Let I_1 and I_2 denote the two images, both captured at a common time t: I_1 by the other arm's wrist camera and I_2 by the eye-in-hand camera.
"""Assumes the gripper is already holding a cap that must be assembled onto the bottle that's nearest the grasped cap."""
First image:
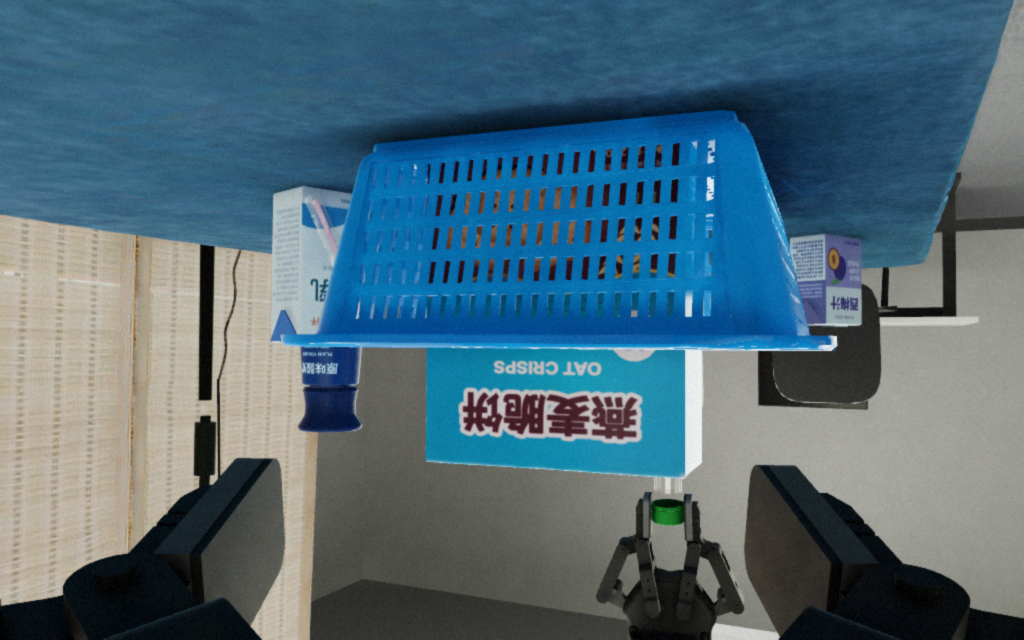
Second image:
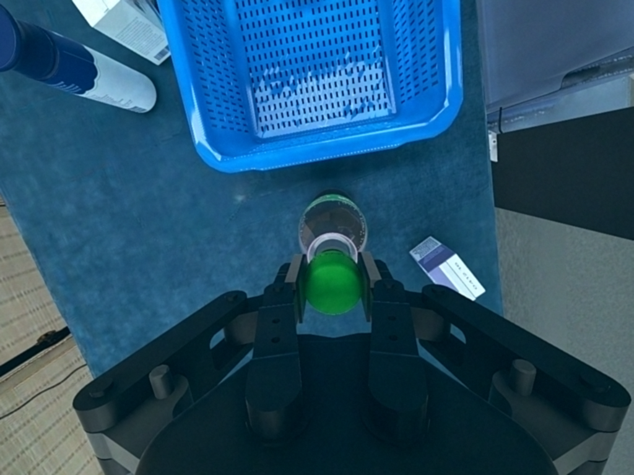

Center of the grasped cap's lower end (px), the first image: (667, 503)
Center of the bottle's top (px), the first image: (667, 491)
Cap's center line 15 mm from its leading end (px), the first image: (668, 519)
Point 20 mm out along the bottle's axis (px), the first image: (667, 513)
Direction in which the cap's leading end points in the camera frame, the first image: [-0.03, -1.00, -0.04]
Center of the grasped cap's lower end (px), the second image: (332, 275)
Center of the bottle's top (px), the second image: (332, 266)
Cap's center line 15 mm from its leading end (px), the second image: (333, 289)
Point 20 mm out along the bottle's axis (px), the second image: (332, 279)
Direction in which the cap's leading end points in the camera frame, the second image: [0.03, -0.32, 0.95]
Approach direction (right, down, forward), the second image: [0.05, -0.25, 0.97]
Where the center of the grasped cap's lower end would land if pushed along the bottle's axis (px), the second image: (332, 268)
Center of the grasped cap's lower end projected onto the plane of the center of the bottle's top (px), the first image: (667, 491)
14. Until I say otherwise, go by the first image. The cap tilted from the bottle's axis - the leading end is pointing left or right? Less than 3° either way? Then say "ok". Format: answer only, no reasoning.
ok
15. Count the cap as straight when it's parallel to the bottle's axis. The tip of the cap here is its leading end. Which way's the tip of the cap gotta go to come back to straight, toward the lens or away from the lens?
Away
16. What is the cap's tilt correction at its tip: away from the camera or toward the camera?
The tip needs 4° away from the camera.
